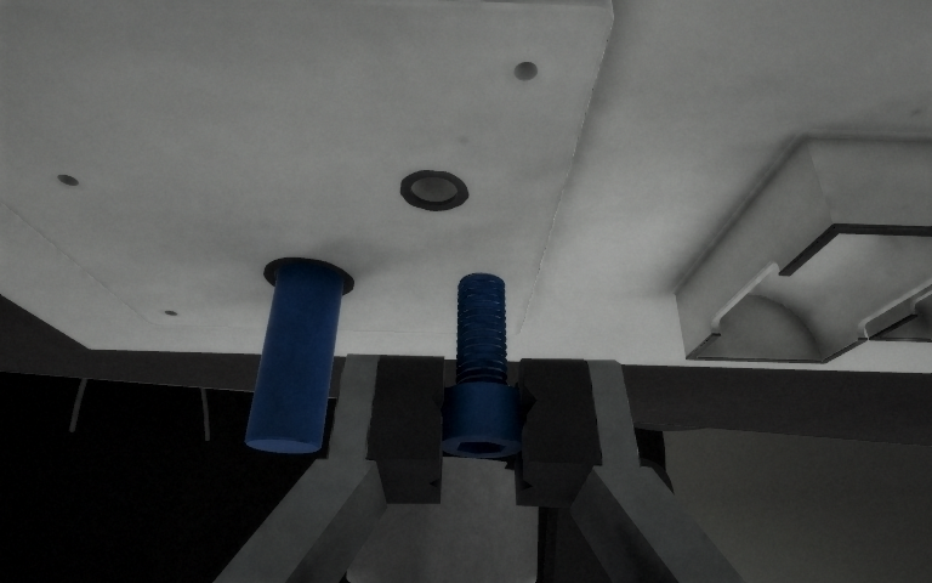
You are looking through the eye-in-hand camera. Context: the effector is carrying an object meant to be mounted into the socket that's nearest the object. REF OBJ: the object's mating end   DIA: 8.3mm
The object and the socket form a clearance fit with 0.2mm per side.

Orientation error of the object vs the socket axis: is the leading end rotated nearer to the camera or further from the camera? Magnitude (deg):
further, 4°
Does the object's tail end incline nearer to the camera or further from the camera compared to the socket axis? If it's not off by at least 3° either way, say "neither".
nearer
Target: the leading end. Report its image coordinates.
(481, 283)
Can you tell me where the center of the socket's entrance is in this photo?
(434, 191)
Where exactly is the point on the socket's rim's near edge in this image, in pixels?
(433, 177)
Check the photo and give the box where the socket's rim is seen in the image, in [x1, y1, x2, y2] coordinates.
[410, 177, 457, 205]
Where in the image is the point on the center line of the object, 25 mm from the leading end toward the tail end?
(480, 425)
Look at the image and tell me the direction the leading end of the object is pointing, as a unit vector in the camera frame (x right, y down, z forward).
[0.02, -0.86, 0.51]
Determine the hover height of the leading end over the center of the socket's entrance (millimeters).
19.2 mm
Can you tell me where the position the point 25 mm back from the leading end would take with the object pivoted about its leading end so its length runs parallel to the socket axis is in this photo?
(480, 428)
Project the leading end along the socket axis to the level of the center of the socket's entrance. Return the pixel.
(482, 193)
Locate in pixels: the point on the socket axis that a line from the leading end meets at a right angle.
(429, 282)
